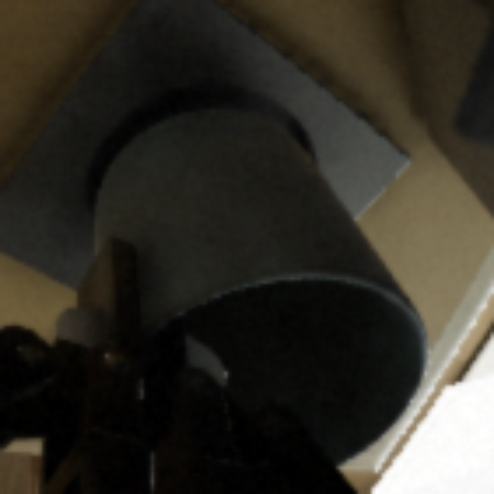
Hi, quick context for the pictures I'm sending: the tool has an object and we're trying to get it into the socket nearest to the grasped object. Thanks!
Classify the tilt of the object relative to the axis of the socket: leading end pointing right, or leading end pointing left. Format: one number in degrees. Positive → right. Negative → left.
1

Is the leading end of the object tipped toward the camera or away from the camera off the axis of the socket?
Toward

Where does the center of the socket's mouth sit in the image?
(204, 195)

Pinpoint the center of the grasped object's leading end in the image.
(207, 207)

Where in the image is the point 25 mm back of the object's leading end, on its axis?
(222, 251)

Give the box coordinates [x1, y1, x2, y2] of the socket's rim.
[85, 85, 318, 289]

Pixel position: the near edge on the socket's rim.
(165, 92)

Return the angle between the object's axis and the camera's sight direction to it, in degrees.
36

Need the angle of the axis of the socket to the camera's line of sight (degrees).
33

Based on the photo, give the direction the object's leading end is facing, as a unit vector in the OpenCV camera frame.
[-0.14, -0.59, 0.79]

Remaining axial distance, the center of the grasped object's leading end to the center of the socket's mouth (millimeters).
7.7 mm

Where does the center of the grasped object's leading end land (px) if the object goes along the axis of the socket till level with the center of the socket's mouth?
(203, 196)
